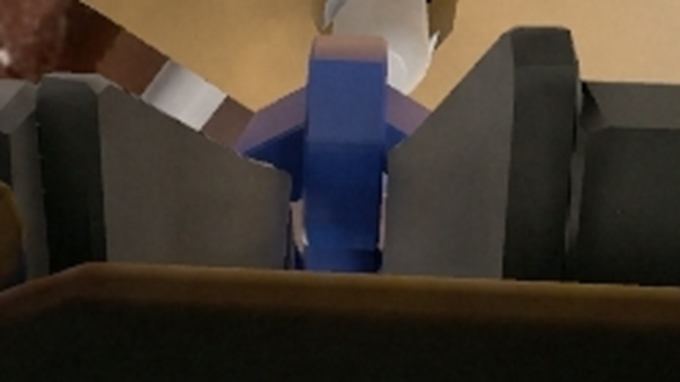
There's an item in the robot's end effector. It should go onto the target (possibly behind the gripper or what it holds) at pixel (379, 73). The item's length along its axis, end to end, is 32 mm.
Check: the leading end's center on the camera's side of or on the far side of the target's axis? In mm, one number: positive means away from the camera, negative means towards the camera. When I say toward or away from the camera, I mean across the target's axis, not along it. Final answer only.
+4.0

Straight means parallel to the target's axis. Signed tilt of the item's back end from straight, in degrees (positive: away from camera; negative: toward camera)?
-13°

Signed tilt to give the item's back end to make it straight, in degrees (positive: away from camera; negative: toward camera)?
+13°
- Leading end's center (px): (346, 200)
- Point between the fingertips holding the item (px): (341, 276)
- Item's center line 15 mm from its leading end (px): (342, 265)
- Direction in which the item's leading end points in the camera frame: [0.05, -0.31, 0.95]
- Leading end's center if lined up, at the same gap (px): (378, 160)
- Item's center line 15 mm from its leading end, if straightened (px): (342, 306)
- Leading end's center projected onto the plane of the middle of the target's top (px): (350, 111)
